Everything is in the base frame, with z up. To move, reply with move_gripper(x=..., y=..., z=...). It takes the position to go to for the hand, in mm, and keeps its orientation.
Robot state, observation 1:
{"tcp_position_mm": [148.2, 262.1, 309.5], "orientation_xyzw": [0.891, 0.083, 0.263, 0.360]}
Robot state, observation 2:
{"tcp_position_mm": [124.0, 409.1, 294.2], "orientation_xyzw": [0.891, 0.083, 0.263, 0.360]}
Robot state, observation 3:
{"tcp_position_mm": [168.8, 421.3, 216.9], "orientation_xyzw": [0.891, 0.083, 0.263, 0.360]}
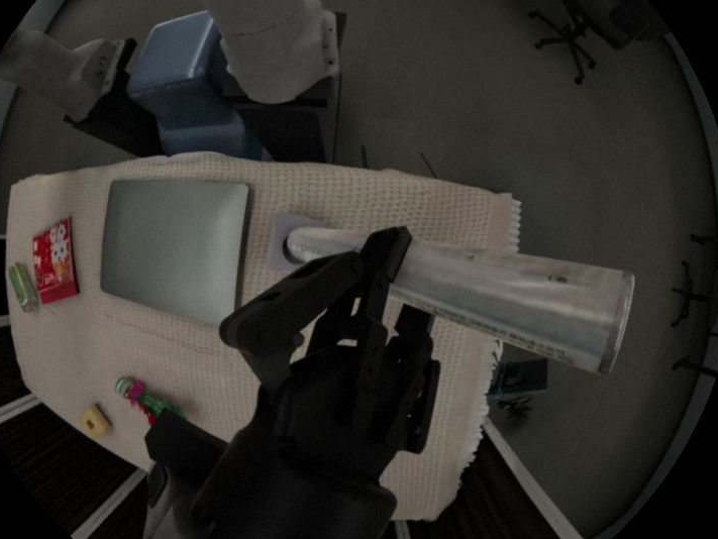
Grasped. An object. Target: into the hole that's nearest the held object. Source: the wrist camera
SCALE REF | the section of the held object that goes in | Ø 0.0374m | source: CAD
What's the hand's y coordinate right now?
421.3
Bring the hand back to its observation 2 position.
move_gripper(x=124.0, y=409.1, z=294.2)
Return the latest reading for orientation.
[0.891, 0.083, 0.263, 0.360]
